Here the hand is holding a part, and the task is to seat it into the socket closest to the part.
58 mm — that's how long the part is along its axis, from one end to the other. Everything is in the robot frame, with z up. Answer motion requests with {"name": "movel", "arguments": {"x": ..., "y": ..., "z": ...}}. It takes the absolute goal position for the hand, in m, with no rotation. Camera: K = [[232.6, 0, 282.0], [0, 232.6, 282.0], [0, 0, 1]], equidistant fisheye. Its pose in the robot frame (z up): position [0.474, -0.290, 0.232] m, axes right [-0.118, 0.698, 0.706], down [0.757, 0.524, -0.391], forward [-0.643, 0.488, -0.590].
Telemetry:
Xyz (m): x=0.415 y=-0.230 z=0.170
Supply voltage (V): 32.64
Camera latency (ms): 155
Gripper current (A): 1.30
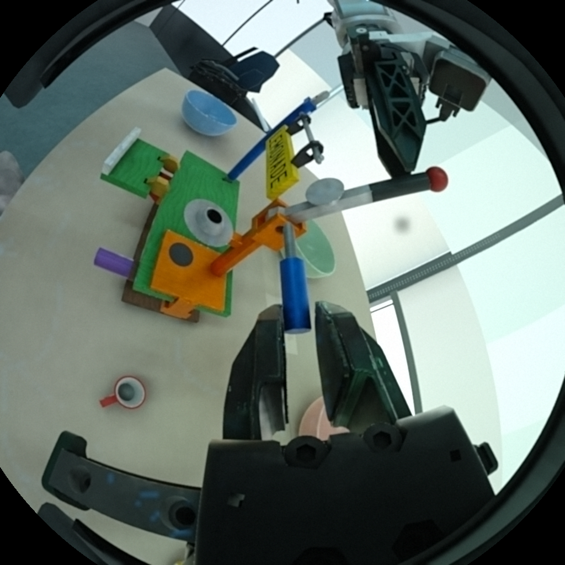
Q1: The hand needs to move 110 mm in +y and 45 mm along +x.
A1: {"name": "movel", "arguments": {"x": 0.460, "y": -0.120, "z": 0.170}}
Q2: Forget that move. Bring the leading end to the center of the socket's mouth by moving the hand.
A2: {"name": "movel", "arguments": {"x": 0.403, "y": -0.225, "z": 0.156}}
